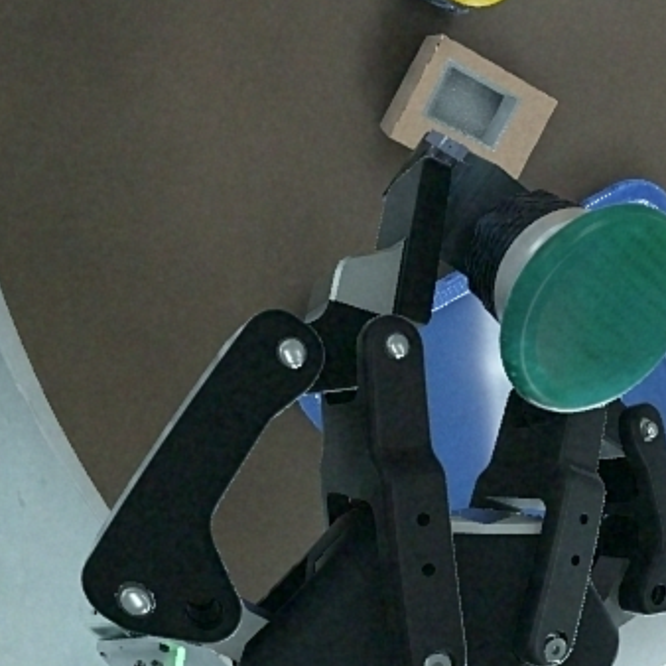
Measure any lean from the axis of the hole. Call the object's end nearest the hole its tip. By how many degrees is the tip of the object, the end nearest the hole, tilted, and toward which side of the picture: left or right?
5° to the left
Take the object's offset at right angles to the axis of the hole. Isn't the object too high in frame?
No
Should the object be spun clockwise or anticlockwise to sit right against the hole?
anticlockwise
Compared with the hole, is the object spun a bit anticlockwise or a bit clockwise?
clockwise
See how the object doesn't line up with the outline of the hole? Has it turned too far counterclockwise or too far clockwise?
clockwise
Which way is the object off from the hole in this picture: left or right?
left
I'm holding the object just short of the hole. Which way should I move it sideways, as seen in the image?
Right.
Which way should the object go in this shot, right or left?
It should go right.
